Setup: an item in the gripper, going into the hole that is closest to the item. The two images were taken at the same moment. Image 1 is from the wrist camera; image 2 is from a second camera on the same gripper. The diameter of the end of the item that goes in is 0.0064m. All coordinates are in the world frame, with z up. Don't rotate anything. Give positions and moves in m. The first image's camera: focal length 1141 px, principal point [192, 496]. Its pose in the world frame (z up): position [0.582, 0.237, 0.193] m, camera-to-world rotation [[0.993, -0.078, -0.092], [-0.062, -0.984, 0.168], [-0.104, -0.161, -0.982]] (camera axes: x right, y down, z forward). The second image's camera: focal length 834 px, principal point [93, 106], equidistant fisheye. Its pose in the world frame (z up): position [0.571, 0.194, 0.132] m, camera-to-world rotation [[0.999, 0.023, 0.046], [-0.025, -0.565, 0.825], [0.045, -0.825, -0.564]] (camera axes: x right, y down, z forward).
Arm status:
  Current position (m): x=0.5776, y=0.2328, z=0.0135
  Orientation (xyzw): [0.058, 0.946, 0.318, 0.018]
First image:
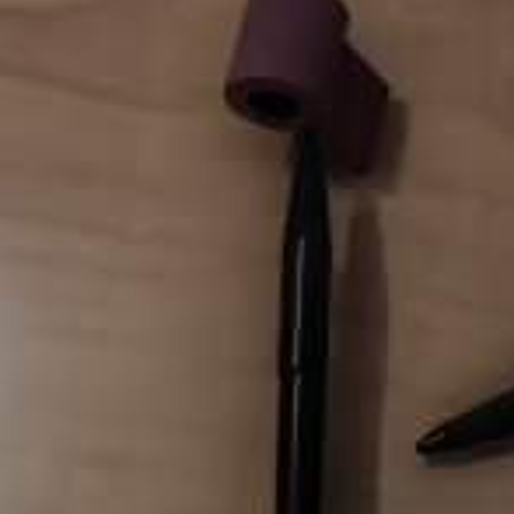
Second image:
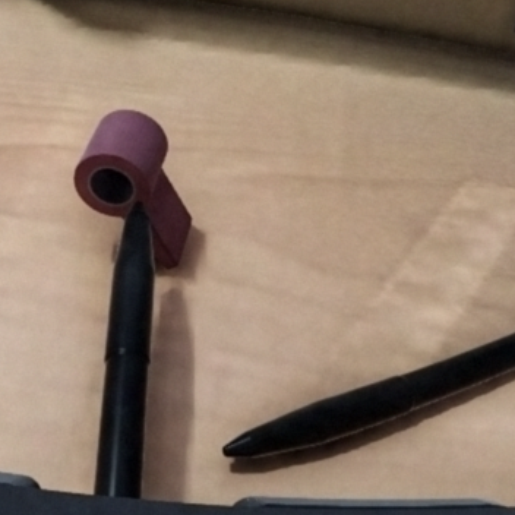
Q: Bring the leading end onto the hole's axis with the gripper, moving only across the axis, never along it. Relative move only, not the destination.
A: x=-0.0062, y=0.0020, z=0.0012
